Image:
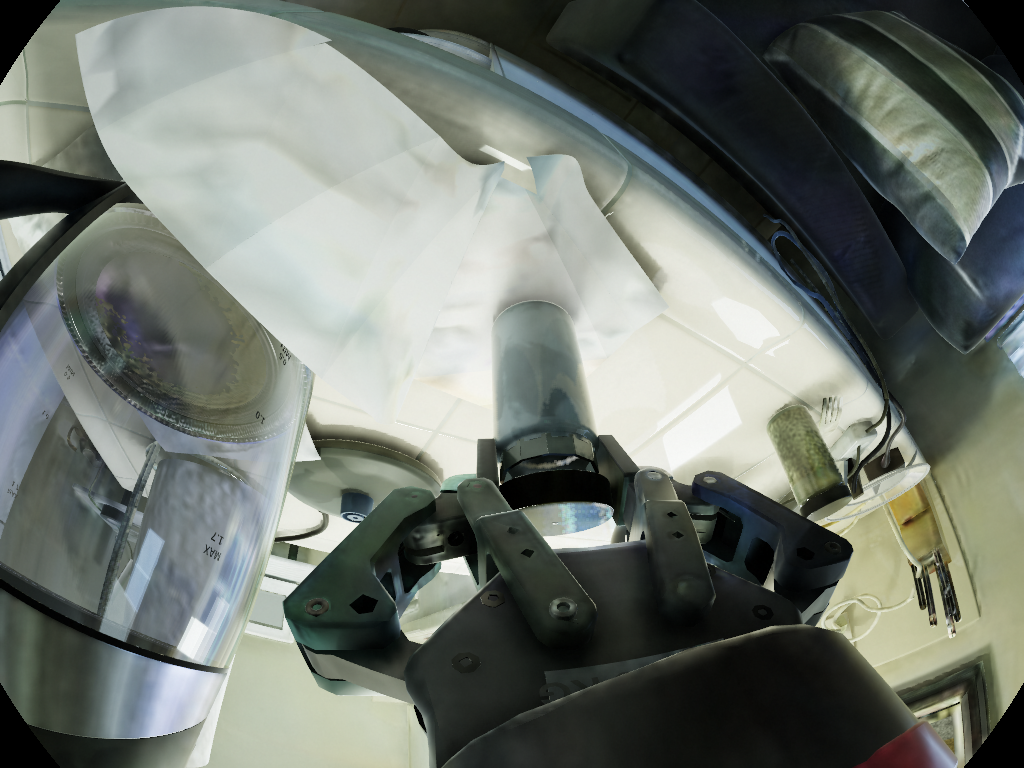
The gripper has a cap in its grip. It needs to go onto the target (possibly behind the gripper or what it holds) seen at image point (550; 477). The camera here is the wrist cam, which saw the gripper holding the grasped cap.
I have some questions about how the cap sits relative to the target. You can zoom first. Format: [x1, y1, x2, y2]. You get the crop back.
[440, 410, 640, 610]
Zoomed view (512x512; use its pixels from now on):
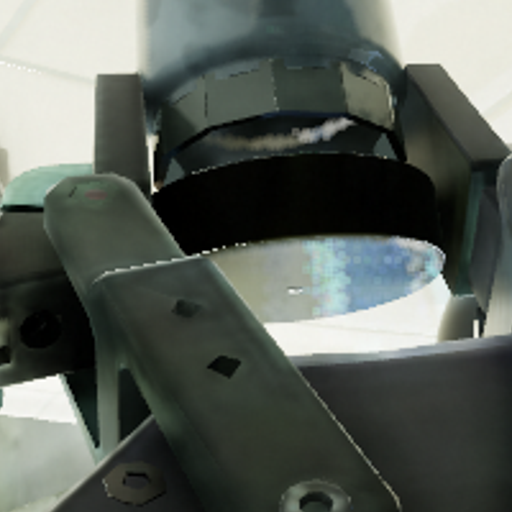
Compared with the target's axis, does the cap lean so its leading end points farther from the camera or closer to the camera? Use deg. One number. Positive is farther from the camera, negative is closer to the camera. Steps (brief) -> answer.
If it were straight, the cap would be seen about 65° from end-on
It's seen about 71° from end-on
Its tail end leans 71 - 65 = 6° farther from the camera, so its leading end points closer to the camera
So: -6
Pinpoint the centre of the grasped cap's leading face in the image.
[286, 209]
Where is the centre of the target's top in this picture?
[281, 174]
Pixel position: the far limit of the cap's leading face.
[291, 253]
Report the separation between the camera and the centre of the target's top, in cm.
15.9 cm
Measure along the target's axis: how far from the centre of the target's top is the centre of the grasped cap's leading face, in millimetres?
6.0 mm
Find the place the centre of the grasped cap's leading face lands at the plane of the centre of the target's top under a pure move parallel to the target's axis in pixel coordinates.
[282, 173]
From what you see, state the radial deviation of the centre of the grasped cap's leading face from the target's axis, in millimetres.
0.1
